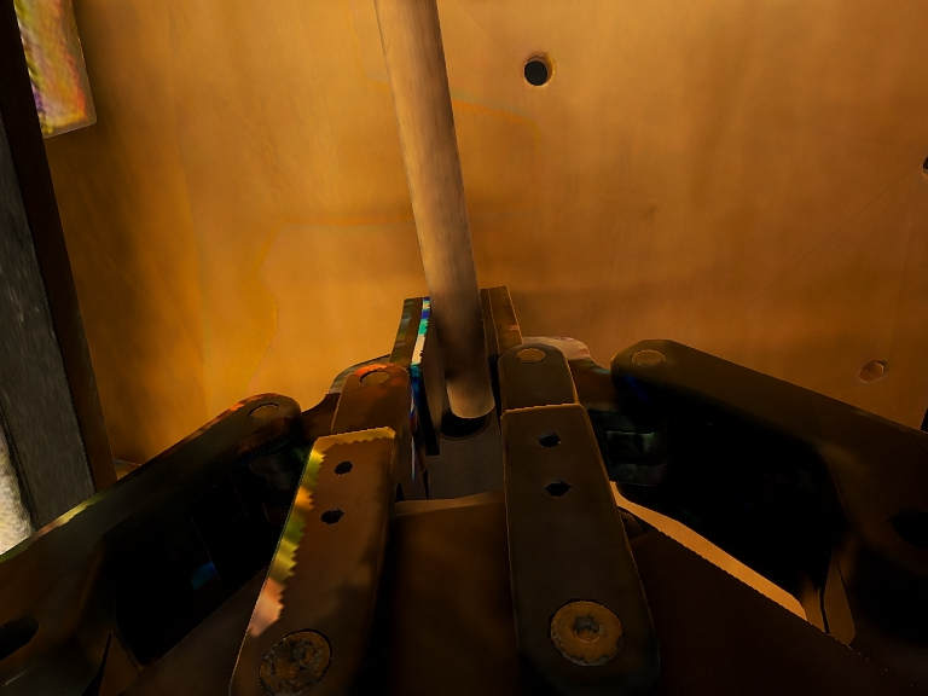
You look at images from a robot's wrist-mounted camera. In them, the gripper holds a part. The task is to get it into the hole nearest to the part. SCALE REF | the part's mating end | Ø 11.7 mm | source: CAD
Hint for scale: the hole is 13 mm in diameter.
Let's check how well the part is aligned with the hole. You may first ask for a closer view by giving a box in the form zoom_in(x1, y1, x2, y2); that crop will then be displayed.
zoom_in(340, 270, 590, 520)
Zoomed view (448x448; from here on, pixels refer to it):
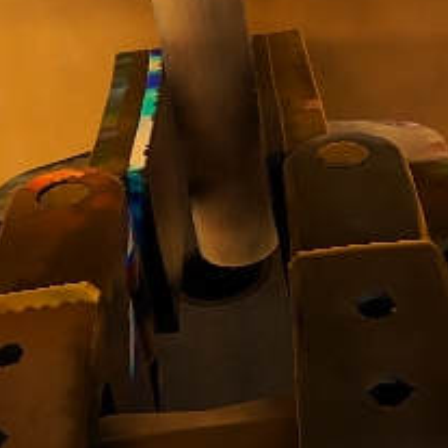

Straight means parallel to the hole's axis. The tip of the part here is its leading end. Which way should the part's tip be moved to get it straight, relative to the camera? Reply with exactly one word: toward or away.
away

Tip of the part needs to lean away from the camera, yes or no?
Yes

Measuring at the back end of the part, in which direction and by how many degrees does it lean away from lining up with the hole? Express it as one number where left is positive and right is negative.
-4°

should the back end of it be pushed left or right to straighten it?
left
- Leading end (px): (239, 245)
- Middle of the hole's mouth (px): (220, 271)
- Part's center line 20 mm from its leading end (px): (218, 122)
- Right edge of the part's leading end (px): (278, 237)
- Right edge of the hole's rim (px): (263, 260)
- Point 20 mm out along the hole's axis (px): (190, 156)
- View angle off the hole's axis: 54°
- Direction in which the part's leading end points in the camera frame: [0.15, 0.88, 0.46]
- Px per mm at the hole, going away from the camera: 4.1
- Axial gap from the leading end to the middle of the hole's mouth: 0.0038 m
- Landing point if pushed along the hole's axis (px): (244, 266)
